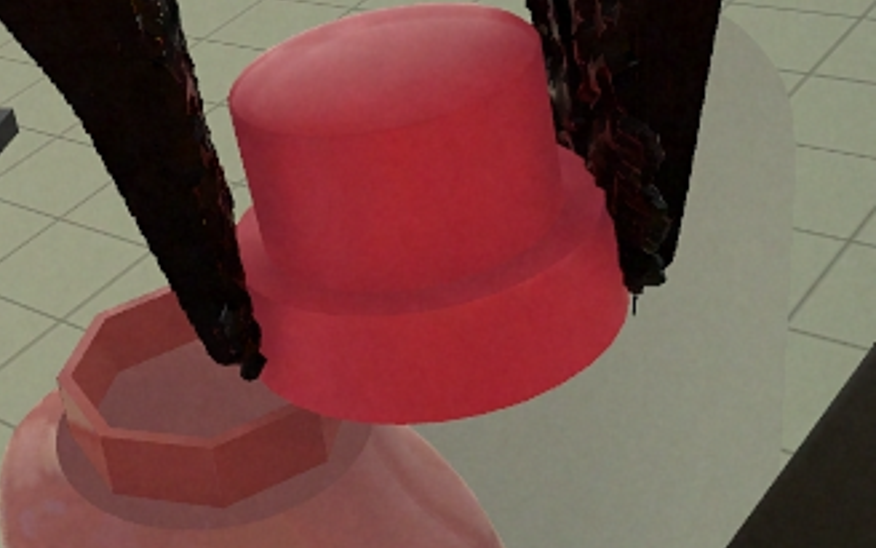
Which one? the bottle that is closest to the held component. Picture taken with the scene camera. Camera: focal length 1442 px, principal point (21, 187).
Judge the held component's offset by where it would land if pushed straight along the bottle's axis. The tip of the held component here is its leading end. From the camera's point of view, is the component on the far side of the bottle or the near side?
The near side
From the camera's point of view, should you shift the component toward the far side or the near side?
The far side
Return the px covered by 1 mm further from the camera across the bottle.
5.6
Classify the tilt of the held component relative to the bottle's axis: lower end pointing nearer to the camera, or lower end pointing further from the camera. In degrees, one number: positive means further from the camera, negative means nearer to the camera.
-3
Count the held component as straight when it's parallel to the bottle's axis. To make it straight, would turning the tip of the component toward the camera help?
No
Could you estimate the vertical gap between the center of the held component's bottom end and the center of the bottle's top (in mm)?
6 mm
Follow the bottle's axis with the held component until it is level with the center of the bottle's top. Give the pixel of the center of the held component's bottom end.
(434, 357)
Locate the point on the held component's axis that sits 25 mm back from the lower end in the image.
(381, 78)
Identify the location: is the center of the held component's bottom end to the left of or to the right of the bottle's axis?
right
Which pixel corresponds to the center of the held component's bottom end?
(428, 309)
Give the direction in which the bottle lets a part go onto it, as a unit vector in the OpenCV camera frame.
[0.23, 0.85, 0.47]
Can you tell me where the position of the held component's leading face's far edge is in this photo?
(402, 221)
